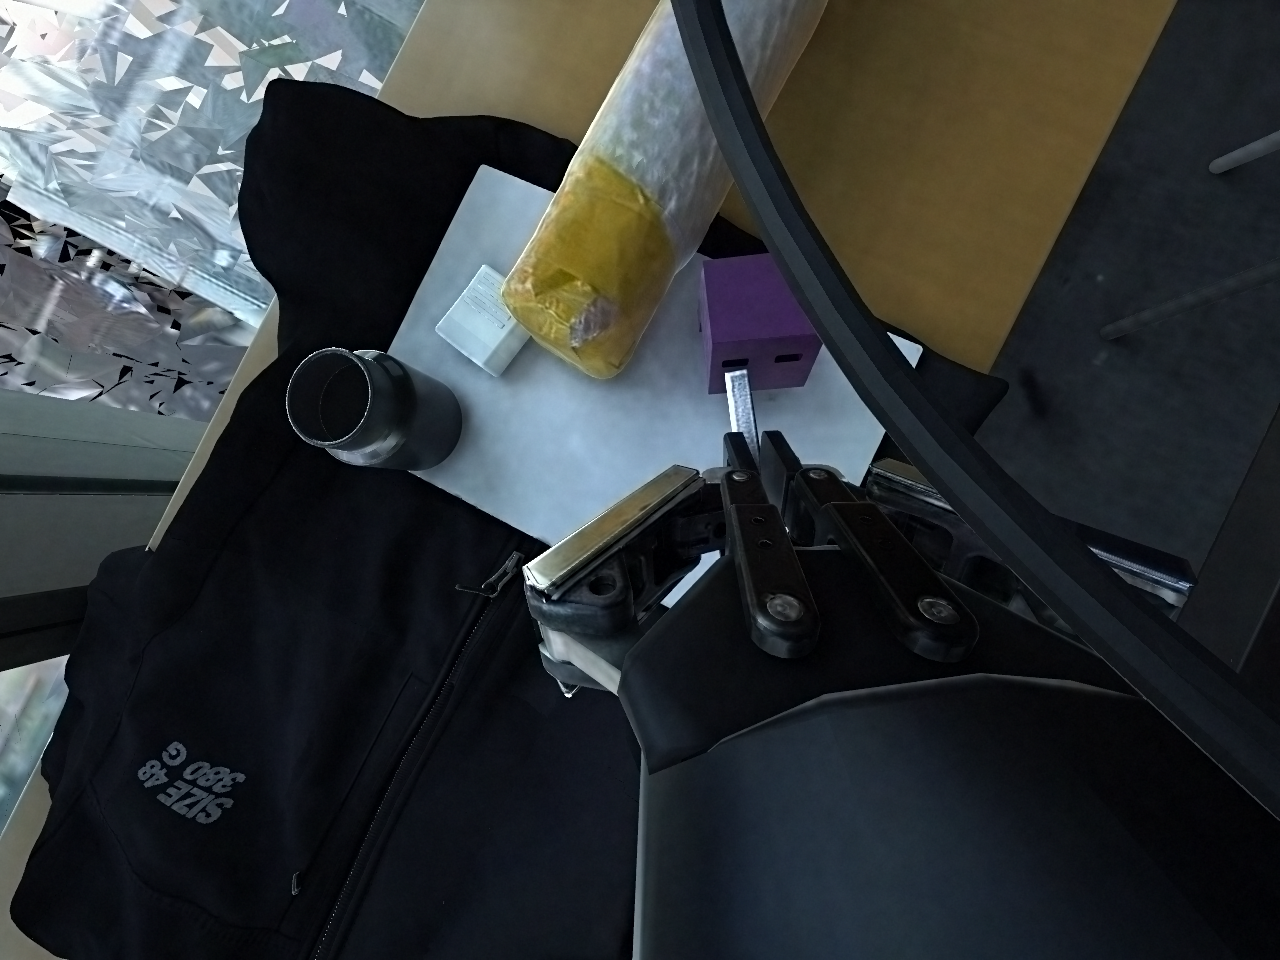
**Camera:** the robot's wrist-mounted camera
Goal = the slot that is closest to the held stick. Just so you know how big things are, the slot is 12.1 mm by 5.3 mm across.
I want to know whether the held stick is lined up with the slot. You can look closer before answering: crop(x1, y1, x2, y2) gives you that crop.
crop(670, 340, 800, 470)
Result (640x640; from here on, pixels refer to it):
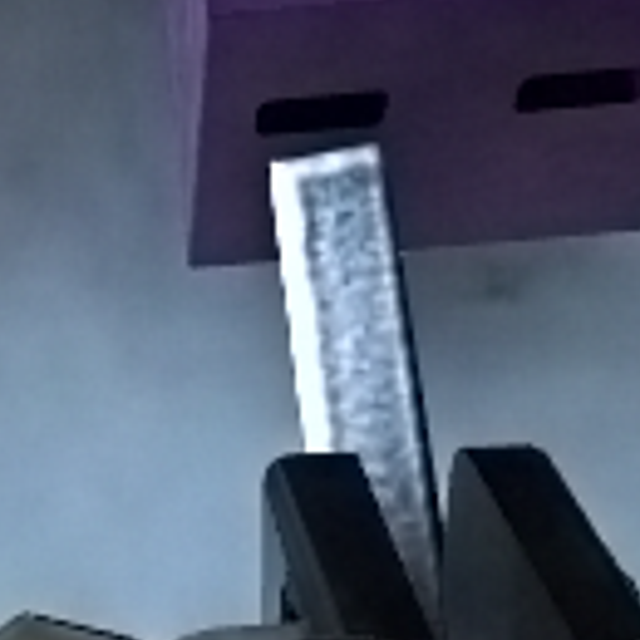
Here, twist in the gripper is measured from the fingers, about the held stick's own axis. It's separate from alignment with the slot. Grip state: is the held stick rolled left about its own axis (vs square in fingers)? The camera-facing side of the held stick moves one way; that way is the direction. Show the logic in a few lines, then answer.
Across its leading end, its midline runs from (268, 169) to (384, 146)
Square in the fingers, that would run from (268, 161) to (383, 153)
So it's rolled about 12° left
Answer: Yes
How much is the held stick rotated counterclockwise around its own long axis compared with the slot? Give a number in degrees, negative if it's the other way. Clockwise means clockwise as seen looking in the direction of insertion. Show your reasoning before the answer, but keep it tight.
Across its leading end, its midline runs from (268, 169) to (384, 146)
Matched to the slot, that would run from (268, 162) to (384, 152)
So it's rolled about 11° counterclockwise
Answer: +11
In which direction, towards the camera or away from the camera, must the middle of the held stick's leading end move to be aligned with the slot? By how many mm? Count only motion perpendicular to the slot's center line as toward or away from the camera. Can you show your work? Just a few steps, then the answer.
Leading end at (325, 157), slot at (321, 113)
Gap along the axis ≈ 5.1 mm
Pushed straight in, it lands at (319, 113)
Its miss has a component of 0.8 px towards the camera
Scale that way ≈ 6.46 px/mm
Offset = 0.8 / 6.46 = 0.1 mm
Answer: Away, 0.1 mm
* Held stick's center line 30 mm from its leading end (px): (365, 440)
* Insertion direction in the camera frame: [-0.03, -0.93, 0.37]
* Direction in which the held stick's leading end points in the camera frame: [-0.02, -0.92, 0.38]
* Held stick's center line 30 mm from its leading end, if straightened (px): (365, 442)
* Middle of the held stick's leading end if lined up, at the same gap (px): (327, 158)
